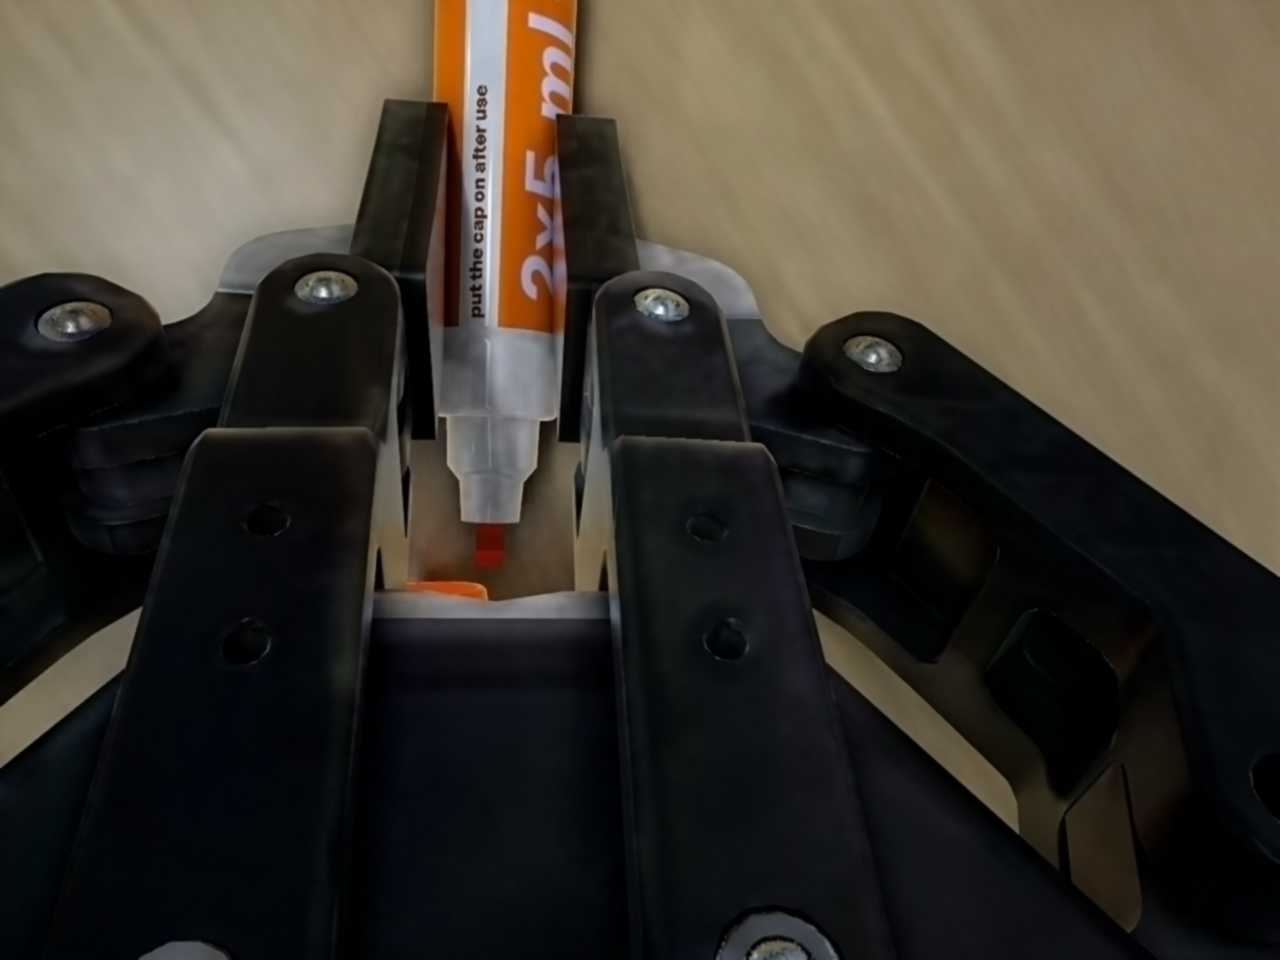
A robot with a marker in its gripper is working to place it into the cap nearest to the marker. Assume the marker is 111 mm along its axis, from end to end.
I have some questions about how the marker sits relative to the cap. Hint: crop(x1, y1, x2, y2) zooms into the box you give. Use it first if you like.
crop(370, 300, 720, 650)
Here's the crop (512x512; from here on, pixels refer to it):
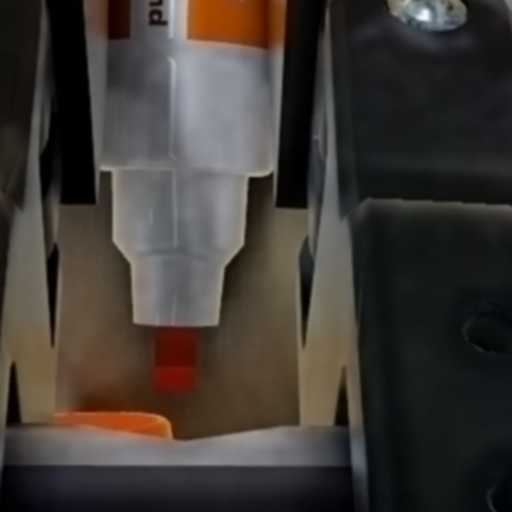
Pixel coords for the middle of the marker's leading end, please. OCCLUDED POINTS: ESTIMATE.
x=173, y=391
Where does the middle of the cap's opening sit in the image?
x=81, y=423
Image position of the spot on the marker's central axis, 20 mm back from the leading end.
x=181, y=162
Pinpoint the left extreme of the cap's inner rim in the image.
x=3, y=426
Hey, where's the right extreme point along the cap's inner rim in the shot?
x=158, y=419
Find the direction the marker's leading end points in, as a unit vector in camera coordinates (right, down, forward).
[-0.04, 1.00, 0.02]
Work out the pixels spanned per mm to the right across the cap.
12.0
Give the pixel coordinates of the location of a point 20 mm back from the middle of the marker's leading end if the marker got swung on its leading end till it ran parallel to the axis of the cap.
x=168, y=161
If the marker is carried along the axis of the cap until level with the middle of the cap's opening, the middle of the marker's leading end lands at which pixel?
x=174, y=417
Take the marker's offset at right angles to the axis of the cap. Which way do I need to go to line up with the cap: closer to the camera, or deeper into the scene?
Closer to the camera.
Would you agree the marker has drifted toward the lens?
No
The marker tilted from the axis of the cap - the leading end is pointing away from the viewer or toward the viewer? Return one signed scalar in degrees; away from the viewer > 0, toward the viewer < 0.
0.7
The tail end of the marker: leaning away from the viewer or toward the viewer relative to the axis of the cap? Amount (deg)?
0.7° toward
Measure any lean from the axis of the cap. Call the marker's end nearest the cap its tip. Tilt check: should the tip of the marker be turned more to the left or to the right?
right
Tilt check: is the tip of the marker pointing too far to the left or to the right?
left
